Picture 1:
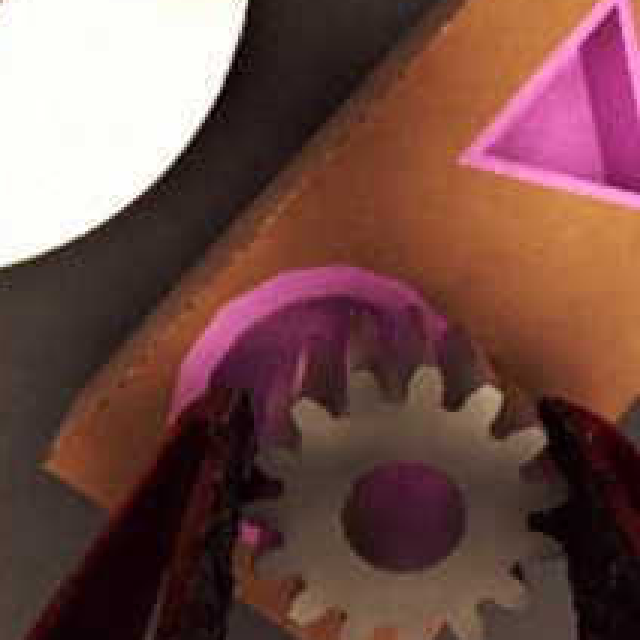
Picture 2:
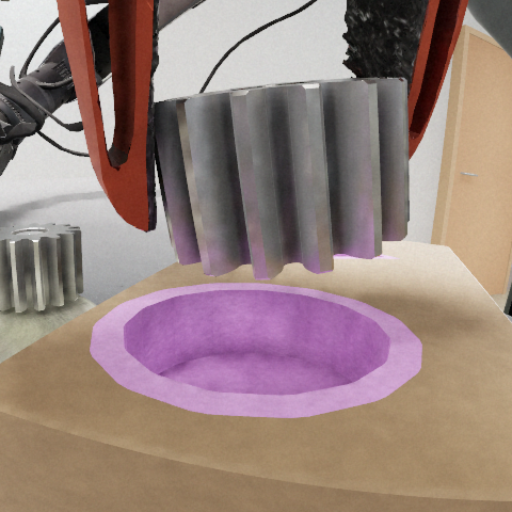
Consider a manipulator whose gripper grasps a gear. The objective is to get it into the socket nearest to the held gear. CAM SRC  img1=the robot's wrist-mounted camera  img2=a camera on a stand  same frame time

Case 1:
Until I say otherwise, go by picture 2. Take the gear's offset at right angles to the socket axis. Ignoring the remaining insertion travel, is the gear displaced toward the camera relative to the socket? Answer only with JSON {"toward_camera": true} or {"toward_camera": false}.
{"toward_camera": false}

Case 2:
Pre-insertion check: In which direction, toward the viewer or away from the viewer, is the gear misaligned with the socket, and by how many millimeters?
Away from the viewer, 7.3 mm

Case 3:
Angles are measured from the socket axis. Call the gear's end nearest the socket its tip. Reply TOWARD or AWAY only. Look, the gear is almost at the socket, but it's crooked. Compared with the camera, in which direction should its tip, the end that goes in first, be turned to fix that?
TOWARD

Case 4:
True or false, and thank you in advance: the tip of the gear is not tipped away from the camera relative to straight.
False

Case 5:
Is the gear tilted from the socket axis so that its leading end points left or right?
right

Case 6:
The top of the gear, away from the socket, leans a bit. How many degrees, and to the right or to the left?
10° to the left

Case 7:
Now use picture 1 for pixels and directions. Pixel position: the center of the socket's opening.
(326, 414)

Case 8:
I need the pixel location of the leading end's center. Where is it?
(392, 426)

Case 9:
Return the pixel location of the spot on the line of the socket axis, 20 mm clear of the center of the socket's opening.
(352, 463)

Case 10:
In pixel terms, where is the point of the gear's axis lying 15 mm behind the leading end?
(398, 474)

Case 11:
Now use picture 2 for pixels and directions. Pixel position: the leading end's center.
(289, 228)

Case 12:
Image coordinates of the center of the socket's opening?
(257, 328)

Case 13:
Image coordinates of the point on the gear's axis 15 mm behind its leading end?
(281, 145)

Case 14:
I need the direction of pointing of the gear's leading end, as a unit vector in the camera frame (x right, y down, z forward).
[0.06, 0.88, 0.48]

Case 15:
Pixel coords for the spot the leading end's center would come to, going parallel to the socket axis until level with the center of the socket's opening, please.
(283, 315)

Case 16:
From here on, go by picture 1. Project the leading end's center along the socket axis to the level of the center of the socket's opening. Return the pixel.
(366, 392)
